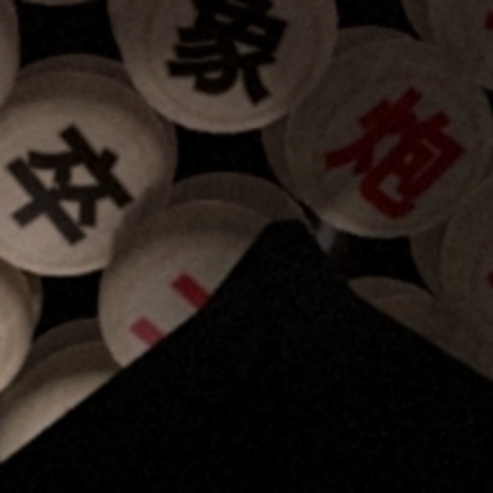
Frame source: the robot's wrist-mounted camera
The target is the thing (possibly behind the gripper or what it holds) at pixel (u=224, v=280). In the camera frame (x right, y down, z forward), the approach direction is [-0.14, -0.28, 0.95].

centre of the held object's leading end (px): (206, 284)
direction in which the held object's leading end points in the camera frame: [-0.05, -0.30, 0.95]
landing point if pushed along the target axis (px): (197, 250)
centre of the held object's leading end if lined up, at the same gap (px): (233, 315)
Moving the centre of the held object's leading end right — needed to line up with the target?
yes
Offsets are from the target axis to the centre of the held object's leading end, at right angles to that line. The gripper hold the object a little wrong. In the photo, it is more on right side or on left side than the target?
Left side
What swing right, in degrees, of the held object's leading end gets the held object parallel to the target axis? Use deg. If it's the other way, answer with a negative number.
-5
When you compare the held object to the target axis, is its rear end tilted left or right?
left
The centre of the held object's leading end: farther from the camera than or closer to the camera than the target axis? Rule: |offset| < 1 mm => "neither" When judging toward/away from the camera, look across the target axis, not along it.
closer
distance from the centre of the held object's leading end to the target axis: 6.1 mm
